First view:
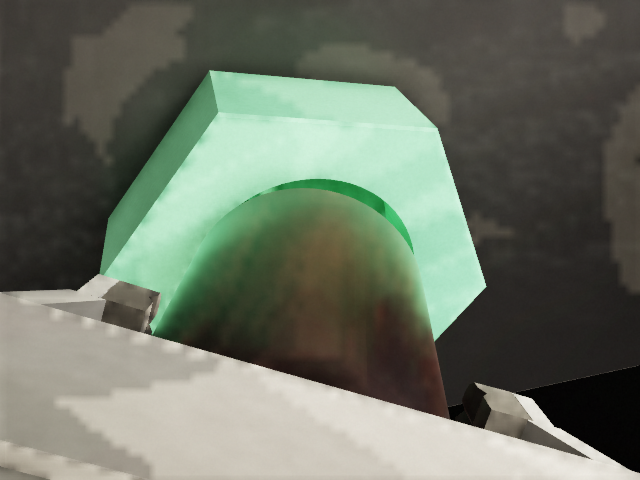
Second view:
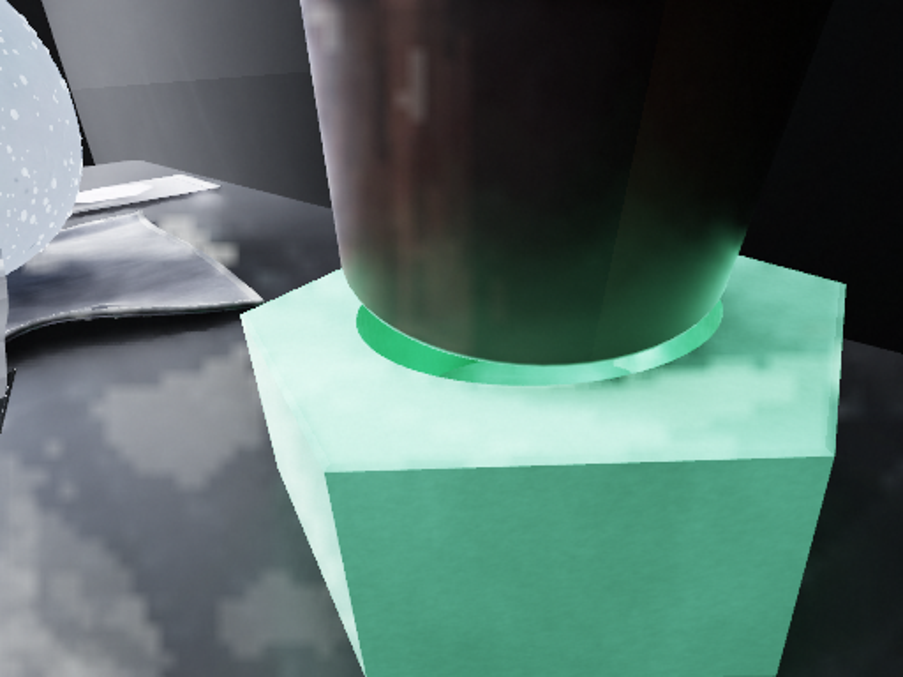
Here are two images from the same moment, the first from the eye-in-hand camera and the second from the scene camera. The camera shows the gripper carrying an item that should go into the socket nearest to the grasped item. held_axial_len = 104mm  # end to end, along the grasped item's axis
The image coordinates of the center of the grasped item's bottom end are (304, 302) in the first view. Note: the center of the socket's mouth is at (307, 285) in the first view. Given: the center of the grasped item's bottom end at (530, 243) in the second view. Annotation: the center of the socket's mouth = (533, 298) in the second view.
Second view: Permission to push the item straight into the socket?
Not yet. Swing the item's back end 5.4° left and 14.8° to the far side, pivoting on its leading end. Shift the item 5 mm to the far side. Then push it straight in.
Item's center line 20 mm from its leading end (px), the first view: (300, 333)
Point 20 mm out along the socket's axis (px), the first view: (317, 317)
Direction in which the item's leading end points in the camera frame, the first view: [0.05, -0.41, 0.91]
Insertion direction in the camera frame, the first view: [-0.20, -0.49, 0.85]
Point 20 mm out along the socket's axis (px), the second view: (532, 216)
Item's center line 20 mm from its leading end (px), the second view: (539, 157)
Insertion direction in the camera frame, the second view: [0.07, 0.90, 0.43]
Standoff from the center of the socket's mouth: 15 mm
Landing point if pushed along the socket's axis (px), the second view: (531, 306)
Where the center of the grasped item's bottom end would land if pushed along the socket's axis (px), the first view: (297, 278)
